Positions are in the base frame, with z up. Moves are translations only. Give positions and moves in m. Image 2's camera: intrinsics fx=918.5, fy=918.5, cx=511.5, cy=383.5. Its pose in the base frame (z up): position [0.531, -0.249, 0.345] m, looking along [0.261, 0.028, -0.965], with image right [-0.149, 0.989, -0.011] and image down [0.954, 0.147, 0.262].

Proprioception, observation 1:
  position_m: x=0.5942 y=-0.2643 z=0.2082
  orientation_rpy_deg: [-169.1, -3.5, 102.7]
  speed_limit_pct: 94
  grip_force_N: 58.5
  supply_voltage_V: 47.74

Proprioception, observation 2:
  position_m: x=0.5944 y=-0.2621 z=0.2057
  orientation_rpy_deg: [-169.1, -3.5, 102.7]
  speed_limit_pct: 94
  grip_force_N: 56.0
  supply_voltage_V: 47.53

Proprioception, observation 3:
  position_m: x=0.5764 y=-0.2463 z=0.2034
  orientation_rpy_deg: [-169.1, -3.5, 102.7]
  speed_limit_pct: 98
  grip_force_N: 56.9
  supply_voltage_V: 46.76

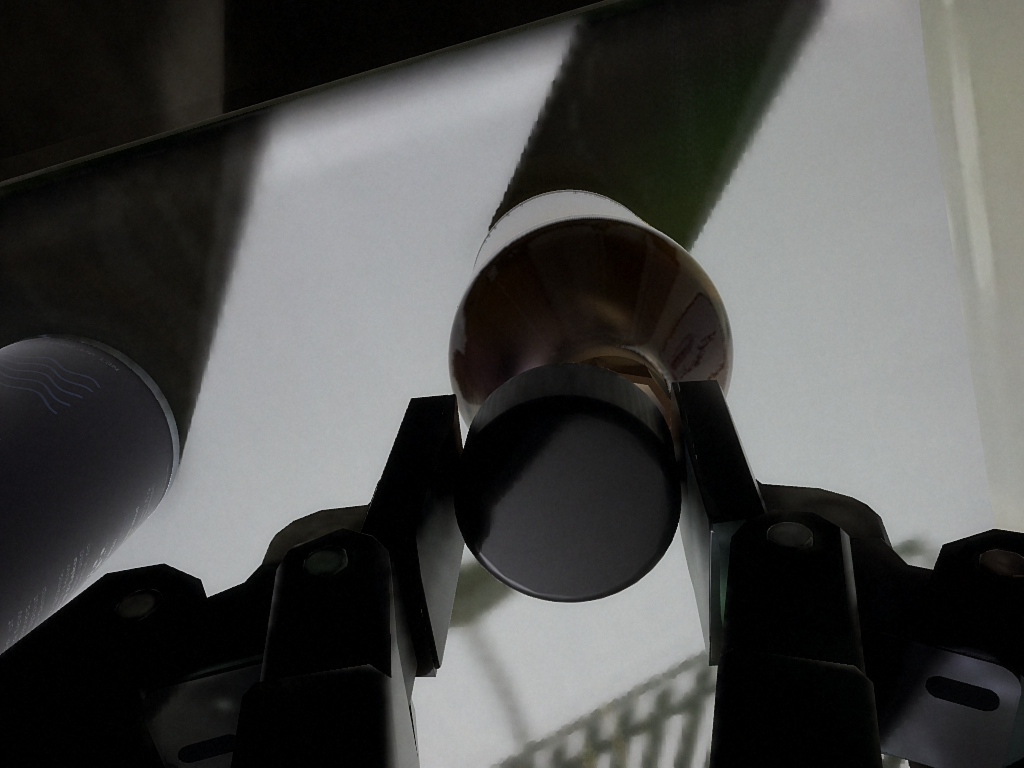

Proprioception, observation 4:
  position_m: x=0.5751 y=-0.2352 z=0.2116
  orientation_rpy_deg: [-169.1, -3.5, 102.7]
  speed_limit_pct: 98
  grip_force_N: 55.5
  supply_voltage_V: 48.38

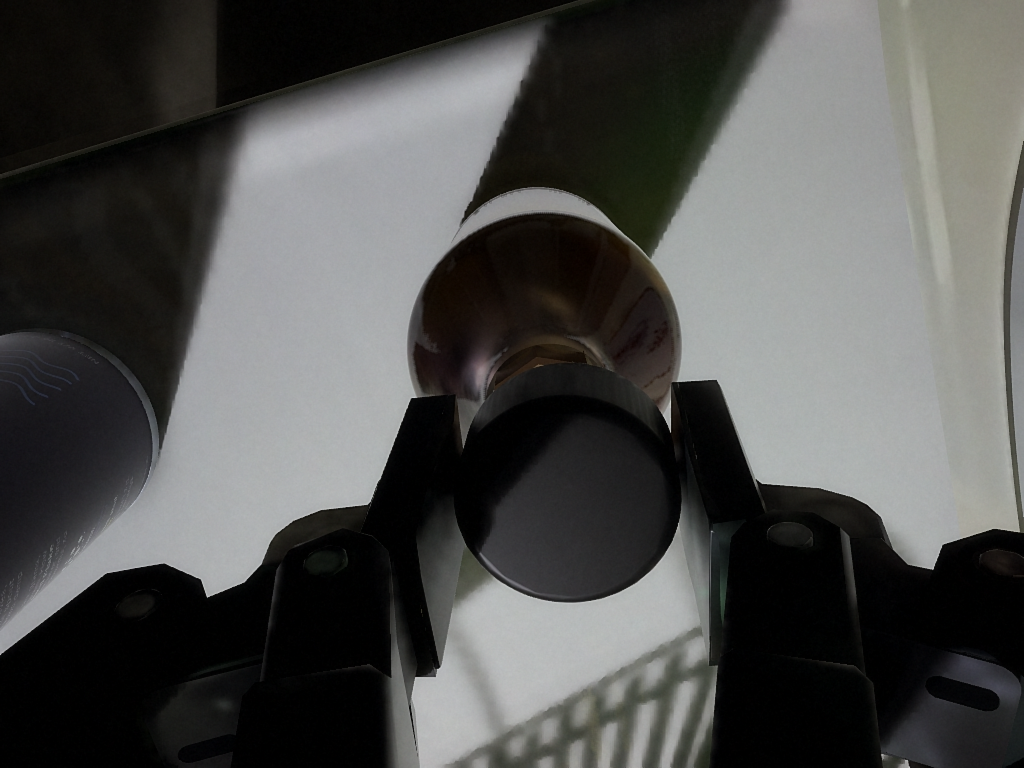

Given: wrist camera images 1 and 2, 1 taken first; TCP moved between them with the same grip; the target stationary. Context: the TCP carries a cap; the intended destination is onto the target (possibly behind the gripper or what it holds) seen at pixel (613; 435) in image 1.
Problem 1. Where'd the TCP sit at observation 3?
x=0.5764 y=-0.2463 z=0.2034
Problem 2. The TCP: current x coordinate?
0.5751
